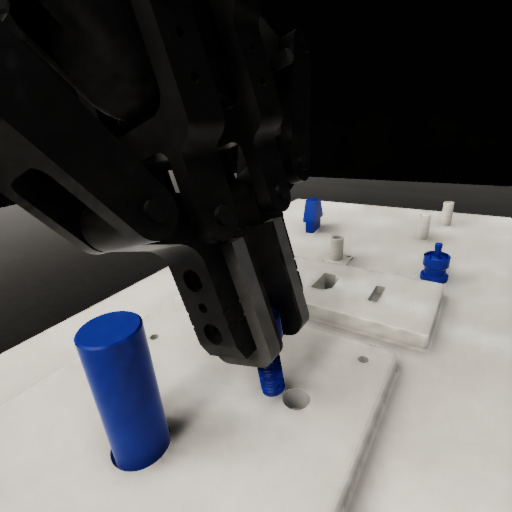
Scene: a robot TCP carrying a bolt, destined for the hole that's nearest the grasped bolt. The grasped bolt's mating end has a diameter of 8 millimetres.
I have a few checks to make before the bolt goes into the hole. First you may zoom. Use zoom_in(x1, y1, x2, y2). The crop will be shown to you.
zoom_in(220, 340, 350, 470)
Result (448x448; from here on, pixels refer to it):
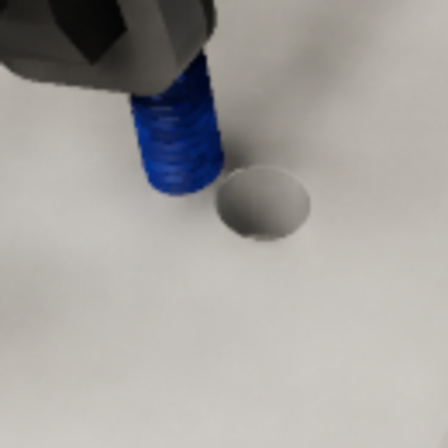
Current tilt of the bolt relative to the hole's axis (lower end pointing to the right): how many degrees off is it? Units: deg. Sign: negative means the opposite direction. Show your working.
Lower end at (184, 165)
10 mm back along its center line: (168, 83)
If it were straight, that would be at (179, 86)
The difference has a component of 11.2 px to the left
At about 10.38 px/mm, that's 11.2 / 10.38 = 1.1 mm
Its back end leans asin(1.1 / 10) = 6° that way, so its lower end points to the right
Answer: 6
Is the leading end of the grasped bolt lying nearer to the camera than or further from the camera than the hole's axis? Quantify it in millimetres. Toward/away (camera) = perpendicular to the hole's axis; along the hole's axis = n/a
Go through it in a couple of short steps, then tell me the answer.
Lower end at (184, 165), hole at (262, 200)
Gap along the axis ≈ 0.7 mm
Pushed straight in, it lands at (184, 171)
Its miss has a component of 30.9 px further from the camera
Scale that way ≈ 7.93 px/mm
Offset = 30.9 / 7.93 = 3.9 mm
Answer: further, 3.9 mm
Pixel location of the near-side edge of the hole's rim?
(266, 238)
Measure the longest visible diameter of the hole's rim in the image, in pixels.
93 px
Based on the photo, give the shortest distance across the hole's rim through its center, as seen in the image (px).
72 px
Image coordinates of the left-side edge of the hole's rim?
(216, 201)
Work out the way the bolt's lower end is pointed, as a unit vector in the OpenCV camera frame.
[0.17, 0.93, 0.33]
